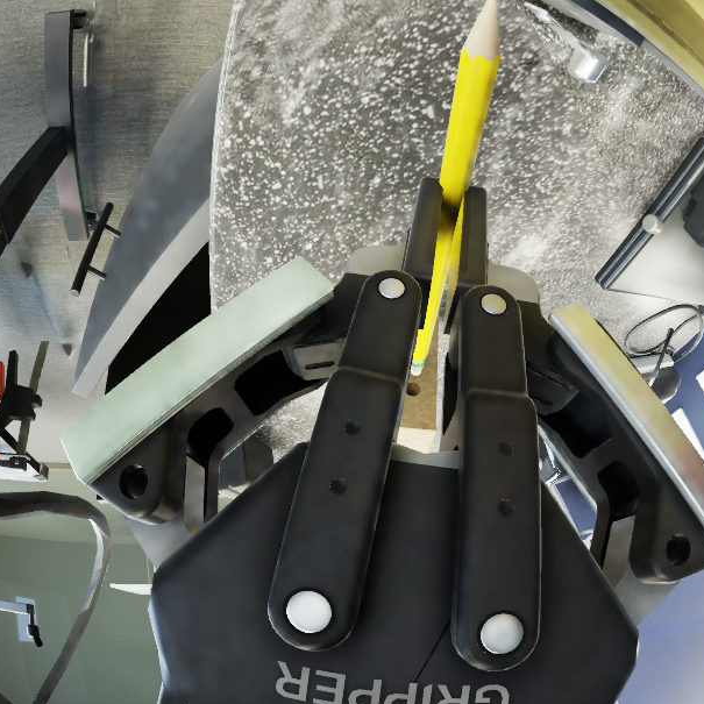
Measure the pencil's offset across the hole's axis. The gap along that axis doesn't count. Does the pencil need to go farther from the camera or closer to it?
Closer to the camera, by 3.1 mm.
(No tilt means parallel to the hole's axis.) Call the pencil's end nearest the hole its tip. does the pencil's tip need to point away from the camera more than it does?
no
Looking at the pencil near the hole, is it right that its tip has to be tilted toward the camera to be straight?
Yes
